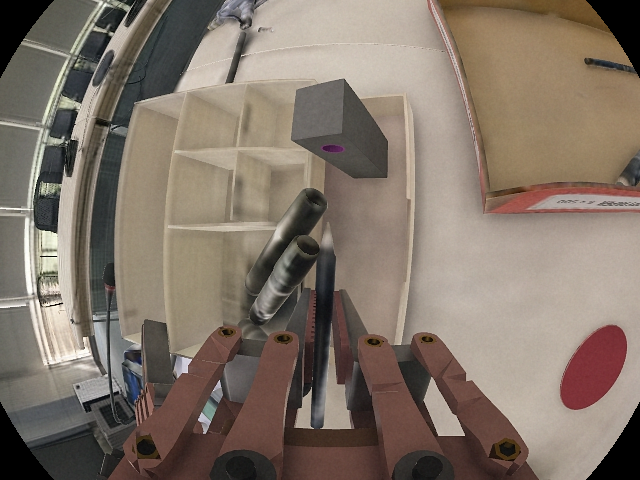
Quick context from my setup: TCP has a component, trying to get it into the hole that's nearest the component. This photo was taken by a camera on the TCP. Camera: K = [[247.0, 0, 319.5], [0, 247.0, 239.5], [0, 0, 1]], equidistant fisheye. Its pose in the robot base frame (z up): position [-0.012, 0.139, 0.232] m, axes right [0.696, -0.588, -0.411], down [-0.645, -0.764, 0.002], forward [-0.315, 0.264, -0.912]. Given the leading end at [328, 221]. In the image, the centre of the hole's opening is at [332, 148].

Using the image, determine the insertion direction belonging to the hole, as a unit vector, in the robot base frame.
[0.70, 0.72, 0.00]
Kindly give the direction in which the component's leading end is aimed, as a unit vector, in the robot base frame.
[0.69, 0.72, 0.03]
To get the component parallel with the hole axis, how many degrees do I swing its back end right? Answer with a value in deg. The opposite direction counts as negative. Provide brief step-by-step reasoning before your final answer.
Leading end at [328, 221]
50 mm back along its center line: [323, 310]
If it were straight, that would be at [322, 311]
The difference has a component of 1.4 px right
At about 1.78 px/mm, that's 1.4 / 1.78 = 0.8 mm
Its back end leans asin(0.8 / 50) = 1° that way, so its leading end points left
So: -1
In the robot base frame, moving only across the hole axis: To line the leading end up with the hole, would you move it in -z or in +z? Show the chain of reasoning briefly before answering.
Move right ≈ 0.2 mm, along [0.66, -0.64, -0.38]
Move away from the camera ≈ -2.8 mm, along [-0.28, 0.27, -0.92]
z: 0.2 × -0.38 + -2.8 × -0.92 = 2.5 mm
So: +z
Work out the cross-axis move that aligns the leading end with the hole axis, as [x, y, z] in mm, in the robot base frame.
[0.9, -0.9, 2.5]
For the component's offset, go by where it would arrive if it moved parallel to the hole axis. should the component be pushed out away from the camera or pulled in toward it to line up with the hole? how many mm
pulled in toward the camera, 2.8 mm
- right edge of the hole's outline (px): [343, 149]
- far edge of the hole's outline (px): [332, 152]
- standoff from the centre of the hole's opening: 40.2 mm
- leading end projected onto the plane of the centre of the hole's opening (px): [332, 150]
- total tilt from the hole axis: 2°
